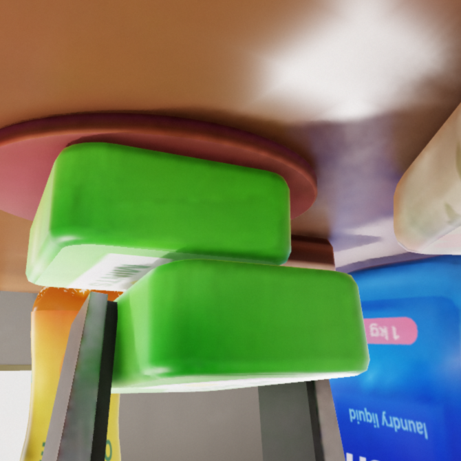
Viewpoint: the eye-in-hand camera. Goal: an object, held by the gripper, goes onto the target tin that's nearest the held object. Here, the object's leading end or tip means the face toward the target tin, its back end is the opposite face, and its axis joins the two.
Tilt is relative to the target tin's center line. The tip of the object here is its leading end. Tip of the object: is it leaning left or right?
Left.
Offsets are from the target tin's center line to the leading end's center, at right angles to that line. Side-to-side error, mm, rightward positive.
16.7 mm
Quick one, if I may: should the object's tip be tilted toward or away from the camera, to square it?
Toward
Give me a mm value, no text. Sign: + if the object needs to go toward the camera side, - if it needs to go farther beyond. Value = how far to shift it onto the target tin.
4.6
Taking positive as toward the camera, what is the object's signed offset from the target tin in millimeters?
-4.6 mm
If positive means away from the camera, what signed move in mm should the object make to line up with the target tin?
-4.6 mm
